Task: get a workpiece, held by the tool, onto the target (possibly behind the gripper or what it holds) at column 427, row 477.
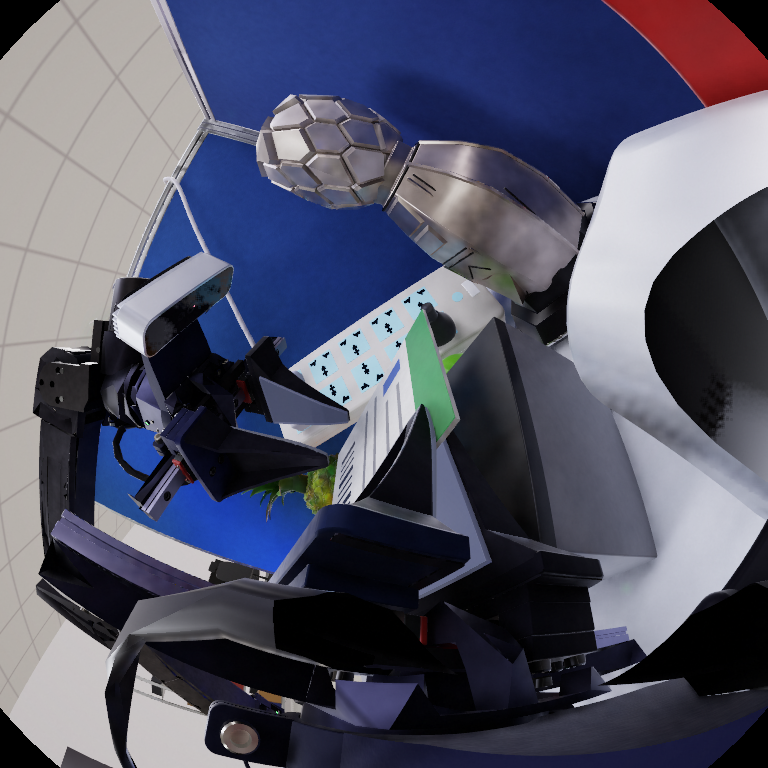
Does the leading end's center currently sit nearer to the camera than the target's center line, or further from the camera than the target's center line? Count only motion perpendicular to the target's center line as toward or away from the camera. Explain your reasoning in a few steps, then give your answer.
Leading end at (377, 445), target at (427, 477)
Gap along the axis ≈ 37.7 mm
Pushed straight on, it lands at (440, 465)
Its miss has a component of 8.6 px nearer to the camera
Scale that way ≈ 0.81 px/mm
Offset = 8.6 / 0.81 = 10.6 mm
Answer: Nearer
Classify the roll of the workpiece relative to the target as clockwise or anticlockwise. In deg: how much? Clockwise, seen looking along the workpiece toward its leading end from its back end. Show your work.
Across its leading end, its midline runs from (335, 508) to (438, 349)
Matched to the target, that would run from (338, 489) to (442, 369)
So it's rolled about 14° anticlockwise
Answer: Anticlockwise, 14°
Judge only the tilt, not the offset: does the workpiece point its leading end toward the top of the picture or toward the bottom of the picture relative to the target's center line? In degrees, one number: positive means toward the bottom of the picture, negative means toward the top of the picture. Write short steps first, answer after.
Leading end at (377, 445)
10 mm back along its center line: (359, 438)
If it were straight, that would be at (359, 439)
The difference has a component of 0.5 px toward the top of the picture
At about 2.0 px/mm, that's 0.5 / 2.0 = 0.2 mm
Its back end leans asin(0.2 / 10) = 1° that way, so its leading end points toward the bottom of the picture
Answer: +1
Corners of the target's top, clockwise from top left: (493, 314), (542, 548), (365, 605), (382, 447)
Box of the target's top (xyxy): [365, 314, 542, 605]
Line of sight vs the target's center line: 64°
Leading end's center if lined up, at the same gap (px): (366, 458)
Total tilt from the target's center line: 1°
